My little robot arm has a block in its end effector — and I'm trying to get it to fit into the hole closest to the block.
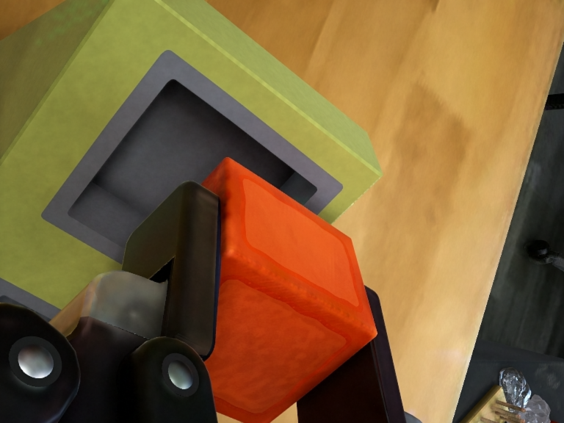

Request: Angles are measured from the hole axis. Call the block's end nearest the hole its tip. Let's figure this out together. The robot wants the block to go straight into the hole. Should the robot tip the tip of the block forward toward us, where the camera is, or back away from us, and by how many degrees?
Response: Back away from us, 6 degrees.

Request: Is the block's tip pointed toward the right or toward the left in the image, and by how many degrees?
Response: Toward the left, 4°

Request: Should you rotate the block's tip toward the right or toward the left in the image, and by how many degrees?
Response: Toward the right, 4°

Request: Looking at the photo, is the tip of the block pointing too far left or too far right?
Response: It's pointing too far left.

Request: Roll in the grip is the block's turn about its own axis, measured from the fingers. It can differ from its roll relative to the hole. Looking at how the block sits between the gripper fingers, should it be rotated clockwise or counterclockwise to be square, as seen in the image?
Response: Clockwise

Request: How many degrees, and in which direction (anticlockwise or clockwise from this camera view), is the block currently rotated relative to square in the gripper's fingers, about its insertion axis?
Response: 2°, anticlockwise

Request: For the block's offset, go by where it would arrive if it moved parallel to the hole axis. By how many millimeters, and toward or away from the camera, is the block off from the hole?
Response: 7.8 mm away from the camera.

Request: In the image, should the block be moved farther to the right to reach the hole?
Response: No

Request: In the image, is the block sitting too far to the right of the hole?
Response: Yes
